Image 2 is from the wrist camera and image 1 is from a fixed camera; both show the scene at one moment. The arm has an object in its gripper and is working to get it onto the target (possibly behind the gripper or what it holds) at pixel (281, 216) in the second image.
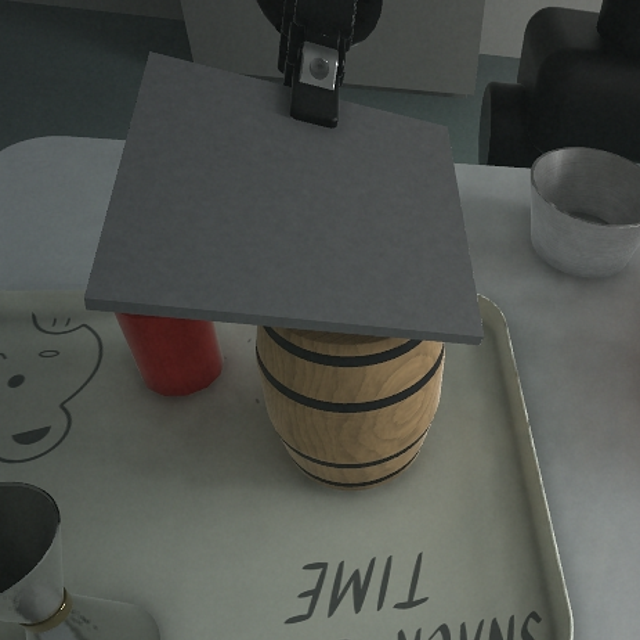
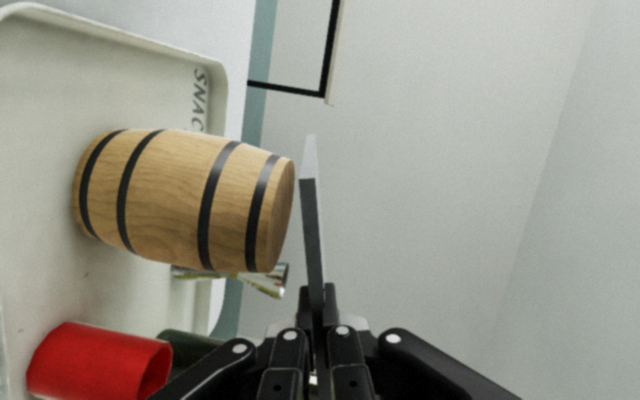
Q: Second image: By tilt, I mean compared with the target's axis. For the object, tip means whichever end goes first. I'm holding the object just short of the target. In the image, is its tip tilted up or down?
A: Down
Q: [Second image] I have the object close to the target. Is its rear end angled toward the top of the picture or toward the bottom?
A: Top
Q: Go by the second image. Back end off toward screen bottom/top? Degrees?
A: Toward screen top, 14.8°
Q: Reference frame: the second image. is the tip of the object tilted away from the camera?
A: no
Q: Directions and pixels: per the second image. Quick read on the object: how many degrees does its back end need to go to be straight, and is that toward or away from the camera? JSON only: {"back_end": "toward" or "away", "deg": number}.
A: {"back_end": "toward", "deg": 1.7}
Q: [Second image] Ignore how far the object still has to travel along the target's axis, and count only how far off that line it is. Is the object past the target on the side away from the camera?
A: No
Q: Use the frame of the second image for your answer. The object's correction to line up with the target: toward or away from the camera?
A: Away
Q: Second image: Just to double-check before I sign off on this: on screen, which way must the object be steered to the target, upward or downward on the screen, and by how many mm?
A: Upward, 23.9 mm
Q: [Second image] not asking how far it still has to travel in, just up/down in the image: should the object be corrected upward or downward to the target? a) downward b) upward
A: b
